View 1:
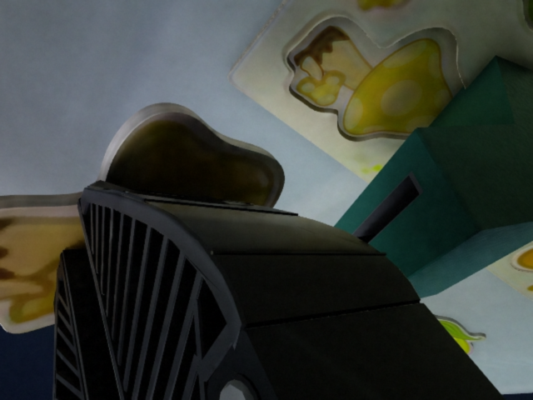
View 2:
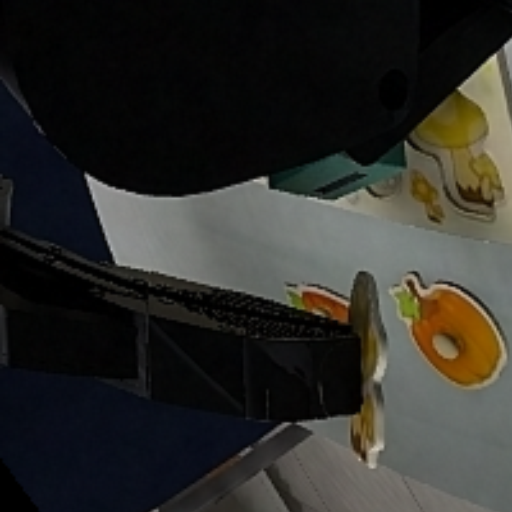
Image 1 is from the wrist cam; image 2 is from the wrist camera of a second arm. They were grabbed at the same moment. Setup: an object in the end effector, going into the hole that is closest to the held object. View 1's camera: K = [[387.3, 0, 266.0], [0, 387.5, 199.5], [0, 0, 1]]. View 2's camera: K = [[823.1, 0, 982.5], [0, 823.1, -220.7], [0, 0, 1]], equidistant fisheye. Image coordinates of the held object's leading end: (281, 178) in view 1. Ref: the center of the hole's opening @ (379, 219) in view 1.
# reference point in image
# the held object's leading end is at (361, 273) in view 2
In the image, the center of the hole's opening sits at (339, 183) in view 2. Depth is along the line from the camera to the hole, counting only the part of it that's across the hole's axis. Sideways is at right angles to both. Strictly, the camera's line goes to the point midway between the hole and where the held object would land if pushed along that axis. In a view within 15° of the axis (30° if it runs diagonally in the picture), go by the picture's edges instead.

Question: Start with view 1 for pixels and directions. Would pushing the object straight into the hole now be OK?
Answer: No. Swing the object's back end 15° toward the top of the picture, pivoting on its leading end. Twist it 12° clockwise, as seen from its back end. Move the object 13 mm toward the bottom of the picture and 3 mm to the far side. Then guide it straight in.
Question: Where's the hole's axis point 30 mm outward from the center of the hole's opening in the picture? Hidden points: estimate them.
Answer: (277, 234)
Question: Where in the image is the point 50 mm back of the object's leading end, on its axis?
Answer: (56, 266)
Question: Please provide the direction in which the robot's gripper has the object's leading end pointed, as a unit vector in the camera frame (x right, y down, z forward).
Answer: [0.86, -0.35, 0.37]
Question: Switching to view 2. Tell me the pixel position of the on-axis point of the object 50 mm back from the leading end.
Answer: (367, 414)
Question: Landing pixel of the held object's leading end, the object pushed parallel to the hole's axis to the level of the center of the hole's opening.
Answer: (352, 193)
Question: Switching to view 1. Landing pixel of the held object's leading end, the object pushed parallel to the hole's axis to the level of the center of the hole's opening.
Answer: (379, 170)
